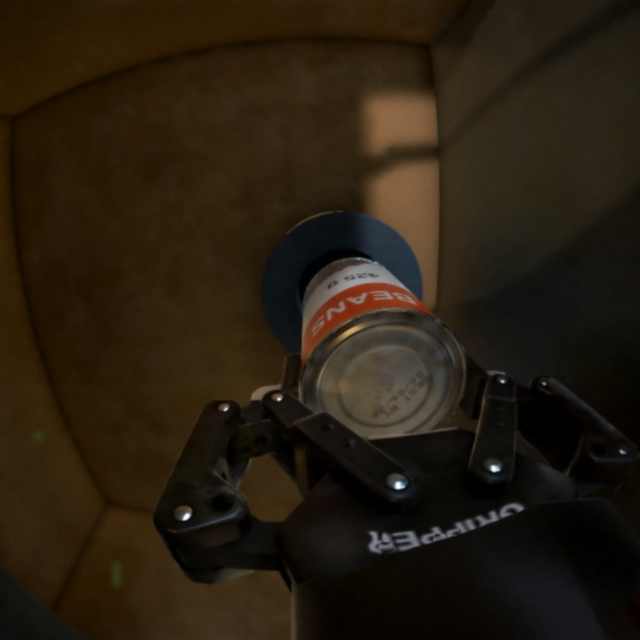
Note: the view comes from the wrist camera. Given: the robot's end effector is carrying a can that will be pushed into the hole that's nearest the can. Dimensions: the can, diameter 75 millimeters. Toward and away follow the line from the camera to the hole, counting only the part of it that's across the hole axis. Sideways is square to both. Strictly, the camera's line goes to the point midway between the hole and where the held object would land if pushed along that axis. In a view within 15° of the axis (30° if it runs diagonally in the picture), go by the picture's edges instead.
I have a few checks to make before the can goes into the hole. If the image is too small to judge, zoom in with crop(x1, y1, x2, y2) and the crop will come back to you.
crop(260, 200, 480, 420)
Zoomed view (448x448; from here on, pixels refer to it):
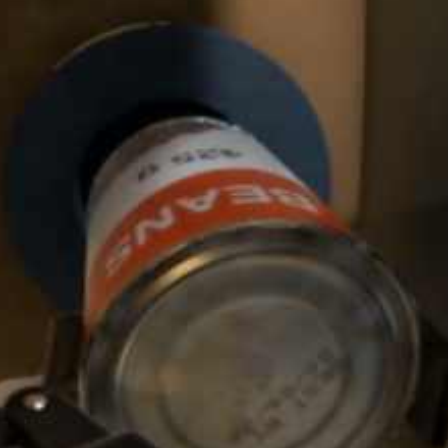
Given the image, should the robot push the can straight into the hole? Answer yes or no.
No. Move the can 3.5 mm left and 4.1 mm closer to the camera. Then slide it straight in.
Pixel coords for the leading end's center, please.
x=191, y=220
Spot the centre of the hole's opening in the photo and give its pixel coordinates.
x=170, y=194
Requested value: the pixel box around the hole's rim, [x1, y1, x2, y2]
[75, 99, 264, 282]
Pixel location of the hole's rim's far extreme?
x=204, y=275
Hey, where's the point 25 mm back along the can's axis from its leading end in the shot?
x=201, y=245
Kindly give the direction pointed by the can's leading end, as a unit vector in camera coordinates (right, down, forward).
[-0.03, -0.35, 0.94]
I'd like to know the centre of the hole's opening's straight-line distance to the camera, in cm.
26.8 cm
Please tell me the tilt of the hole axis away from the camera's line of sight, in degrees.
16
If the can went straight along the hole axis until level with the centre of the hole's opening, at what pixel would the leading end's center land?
x=182, y=200
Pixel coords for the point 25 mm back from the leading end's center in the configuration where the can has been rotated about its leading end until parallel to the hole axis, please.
x=201, y=243
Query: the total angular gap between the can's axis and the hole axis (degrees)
2
